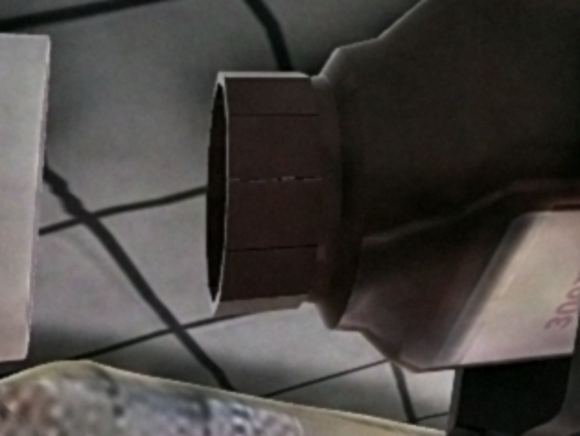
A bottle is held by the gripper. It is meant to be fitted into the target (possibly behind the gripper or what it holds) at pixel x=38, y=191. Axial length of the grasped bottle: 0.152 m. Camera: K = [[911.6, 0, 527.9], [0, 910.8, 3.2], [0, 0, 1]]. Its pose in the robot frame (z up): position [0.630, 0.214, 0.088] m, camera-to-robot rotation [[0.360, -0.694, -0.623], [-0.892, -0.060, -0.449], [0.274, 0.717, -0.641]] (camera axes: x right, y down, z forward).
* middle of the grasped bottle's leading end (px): [214, 189]
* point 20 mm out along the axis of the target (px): [214, 186]
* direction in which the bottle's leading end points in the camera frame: [-0.92, -0.05, -0.40]
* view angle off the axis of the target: 89°
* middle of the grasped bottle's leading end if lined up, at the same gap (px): [218, 186]
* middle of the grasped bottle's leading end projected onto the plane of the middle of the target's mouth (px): [38, 194]
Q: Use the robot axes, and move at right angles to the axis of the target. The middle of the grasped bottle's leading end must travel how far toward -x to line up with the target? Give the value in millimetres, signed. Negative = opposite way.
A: -3.3
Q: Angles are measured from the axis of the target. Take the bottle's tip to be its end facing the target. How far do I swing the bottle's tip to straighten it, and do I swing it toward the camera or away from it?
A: 3°, toward the camera
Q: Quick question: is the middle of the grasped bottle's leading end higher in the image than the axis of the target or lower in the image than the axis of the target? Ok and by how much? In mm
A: lower, 0.4 mm
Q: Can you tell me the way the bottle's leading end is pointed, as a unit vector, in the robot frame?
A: [-0.05, 1.00, -0.04]
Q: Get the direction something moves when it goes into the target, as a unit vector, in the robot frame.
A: [0.00, 1.00, 0.00]
